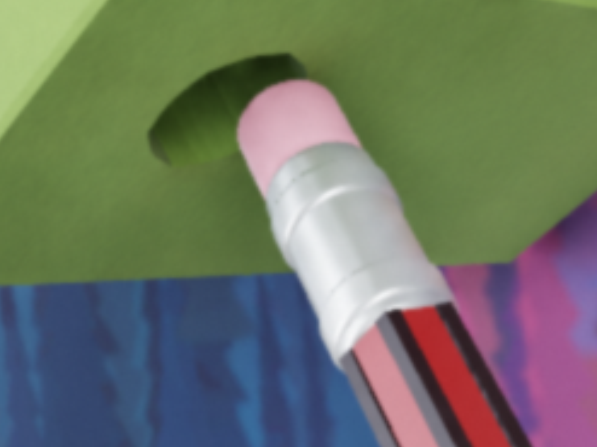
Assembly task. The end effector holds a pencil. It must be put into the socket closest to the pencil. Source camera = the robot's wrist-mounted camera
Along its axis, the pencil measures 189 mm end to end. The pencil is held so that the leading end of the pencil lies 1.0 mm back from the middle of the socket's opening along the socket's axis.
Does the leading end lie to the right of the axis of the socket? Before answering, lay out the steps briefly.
Leading end at (284,117), socket at (229,111)
Gap along the axis ≈ 1.0 mm
Pushed straight in, it lands at (277,105)
Its miss has a component of 45.8 px to the right
Scale that way ≈ 14.9 px/mm
Offset = 45.8 / 14.9 = 3.1 mm
Answer: yes

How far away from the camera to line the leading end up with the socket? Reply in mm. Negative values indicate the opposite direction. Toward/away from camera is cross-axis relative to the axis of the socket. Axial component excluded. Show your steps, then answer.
Leading end at (284,117), socket at (229,111)
Gap along the axis ≈ 1.0 mm
Pushed straight in, it lands at (277,105)
Its miss has a component of 18.3 px further from the camera
Scale that way ≈ 6.85 px/mm
Offset = 18.3 / 6.85 = 2.7 mm
Answer: -2.7

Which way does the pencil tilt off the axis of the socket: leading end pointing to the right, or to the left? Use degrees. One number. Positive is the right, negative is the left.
+1

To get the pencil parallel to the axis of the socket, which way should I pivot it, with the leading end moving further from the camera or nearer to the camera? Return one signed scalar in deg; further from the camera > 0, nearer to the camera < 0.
-20

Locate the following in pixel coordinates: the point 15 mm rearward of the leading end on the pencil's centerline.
(362,268)

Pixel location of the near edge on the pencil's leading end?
(266,81)

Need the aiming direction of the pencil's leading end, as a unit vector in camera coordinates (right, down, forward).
[-0.31, -0.74, 0.59]

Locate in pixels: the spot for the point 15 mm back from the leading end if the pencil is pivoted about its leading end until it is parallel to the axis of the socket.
(384,300)

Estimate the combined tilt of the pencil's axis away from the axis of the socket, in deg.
20
